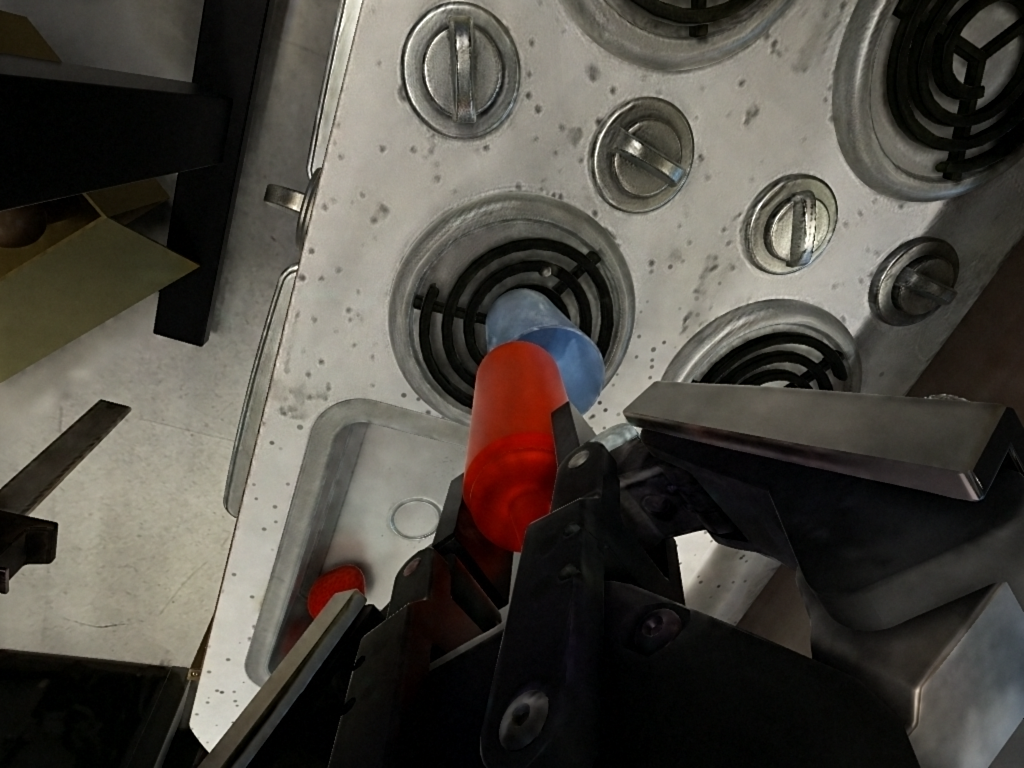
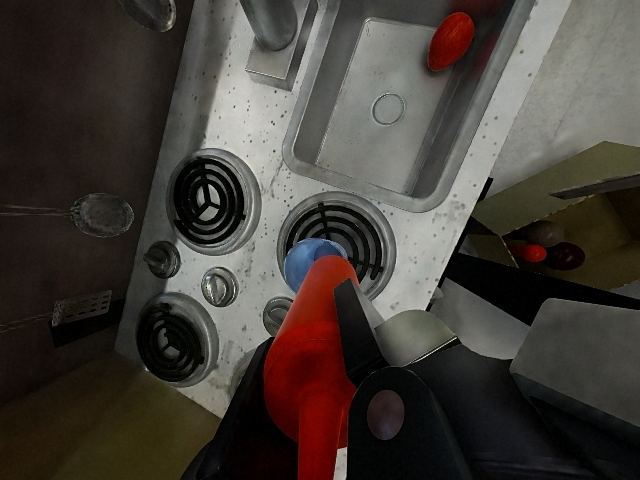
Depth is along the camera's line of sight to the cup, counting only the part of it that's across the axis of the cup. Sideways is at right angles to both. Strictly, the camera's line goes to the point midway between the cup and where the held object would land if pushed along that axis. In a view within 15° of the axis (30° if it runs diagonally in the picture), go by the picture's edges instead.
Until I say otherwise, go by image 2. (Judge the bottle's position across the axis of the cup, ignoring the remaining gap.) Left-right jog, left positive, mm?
13.6 mm

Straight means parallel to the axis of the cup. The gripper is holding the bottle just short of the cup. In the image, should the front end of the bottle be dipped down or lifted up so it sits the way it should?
down

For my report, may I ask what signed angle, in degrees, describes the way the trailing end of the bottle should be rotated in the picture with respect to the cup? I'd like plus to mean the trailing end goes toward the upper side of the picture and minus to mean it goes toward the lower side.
+4.8°

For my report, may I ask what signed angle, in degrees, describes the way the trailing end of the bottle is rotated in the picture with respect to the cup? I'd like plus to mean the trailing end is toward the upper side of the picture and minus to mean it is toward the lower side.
-4.8°

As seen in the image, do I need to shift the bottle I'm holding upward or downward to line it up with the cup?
upward

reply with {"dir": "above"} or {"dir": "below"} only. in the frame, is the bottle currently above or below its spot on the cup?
{"dir": "below"}

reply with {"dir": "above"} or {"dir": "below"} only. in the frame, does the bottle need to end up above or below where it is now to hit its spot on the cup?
{"dir": "above"}

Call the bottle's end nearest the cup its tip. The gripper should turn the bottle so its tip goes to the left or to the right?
So the tip goes to the right.

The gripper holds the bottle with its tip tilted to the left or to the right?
The tip is tilted to the left.

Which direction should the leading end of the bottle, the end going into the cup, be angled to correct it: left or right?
right
